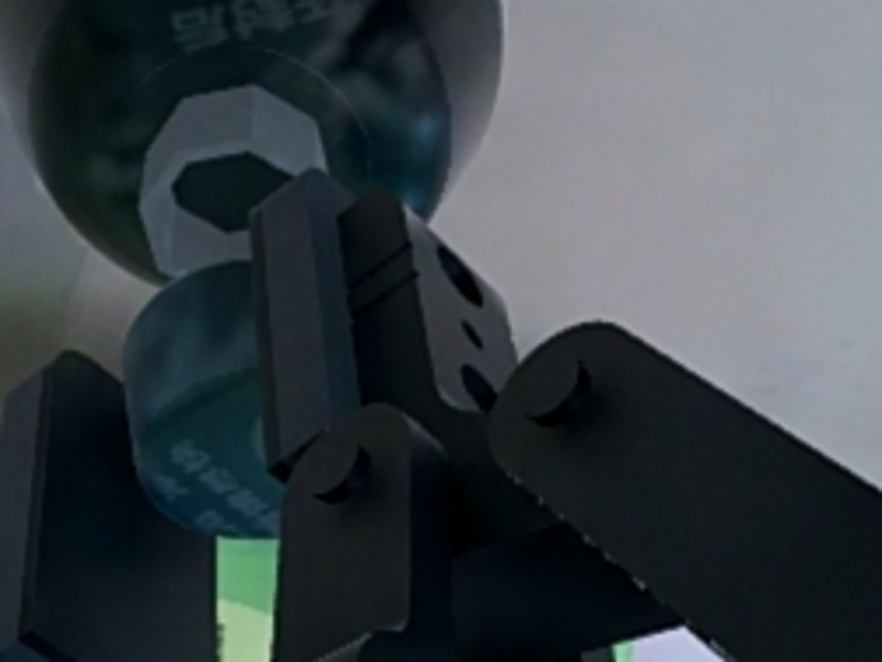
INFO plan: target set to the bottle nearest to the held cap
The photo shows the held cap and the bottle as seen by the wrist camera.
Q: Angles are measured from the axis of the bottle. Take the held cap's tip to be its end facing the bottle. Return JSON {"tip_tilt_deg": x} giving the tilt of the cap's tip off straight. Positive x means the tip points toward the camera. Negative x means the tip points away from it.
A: {"tip_tilt_deg": 8}
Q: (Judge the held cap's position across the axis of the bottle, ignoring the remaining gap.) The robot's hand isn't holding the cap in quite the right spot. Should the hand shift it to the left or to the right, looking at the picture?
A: It should shift it to the left.
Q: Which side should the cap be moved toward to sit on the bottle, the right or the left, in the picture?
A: left
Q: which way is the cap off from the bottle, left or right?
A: right
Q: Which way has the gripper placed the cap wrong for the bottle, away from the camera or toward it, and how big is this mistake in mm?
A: Away from the camera, 3 mm.
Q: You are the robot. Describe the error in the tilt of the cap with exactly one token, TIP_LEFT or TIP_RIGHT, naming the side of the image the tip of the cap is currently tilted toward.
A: TIP_LEFT
